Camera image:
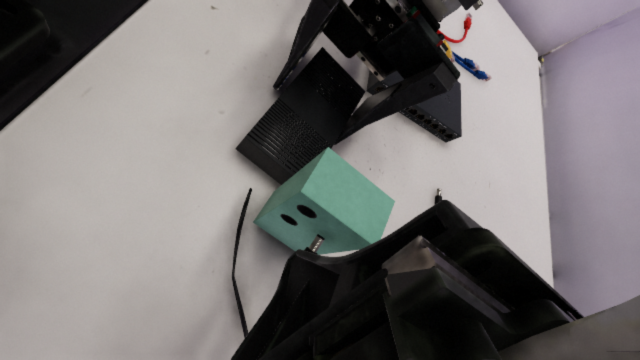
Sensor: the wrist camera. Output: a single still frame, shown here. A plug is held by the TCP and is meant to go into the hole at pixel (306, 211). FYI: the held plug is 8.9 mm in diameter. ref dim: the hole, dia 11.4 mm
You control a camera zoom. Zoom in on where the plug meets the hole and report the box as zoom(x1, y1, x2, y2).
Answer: zoom(280, 190, 380, 290)
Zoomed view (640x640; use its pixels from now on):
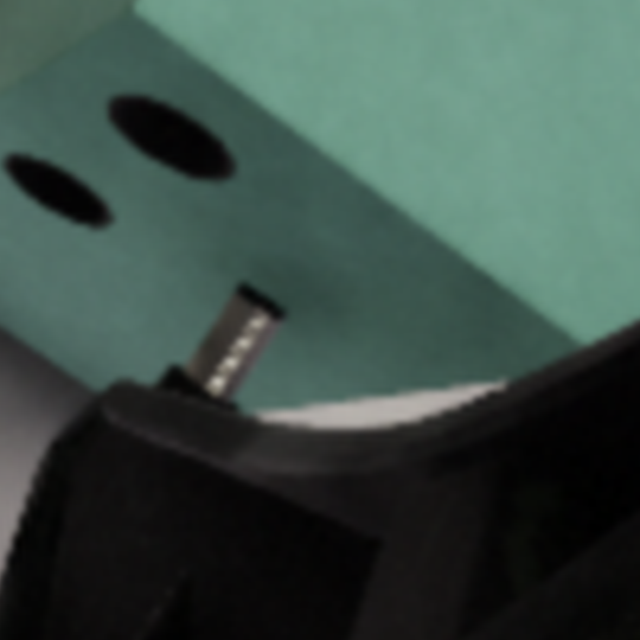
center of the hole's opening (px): (170, 139)
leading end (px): (264, 297)
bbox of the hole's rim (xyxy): [115, 100, 226, 175]
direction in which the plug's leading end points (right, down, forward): [0.55, -0.82, 0.12]
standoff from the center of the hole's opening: 3 mm
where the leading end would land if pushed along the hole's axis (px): (278, 269)
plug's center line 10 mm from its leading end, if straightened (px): (218, 387)
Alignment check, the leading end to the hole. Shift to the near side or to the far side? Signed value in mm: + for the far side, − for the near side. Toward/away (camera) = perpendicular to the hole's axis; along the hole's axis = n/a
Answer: -16
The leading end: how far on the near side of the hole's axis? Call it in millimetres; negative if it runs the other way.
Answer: -16
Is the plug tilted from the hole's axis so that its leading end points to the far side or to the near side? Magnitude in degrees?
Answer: near side, 23°
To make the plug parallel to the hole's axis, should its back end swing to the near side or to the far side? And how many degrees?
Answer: near side, 23°
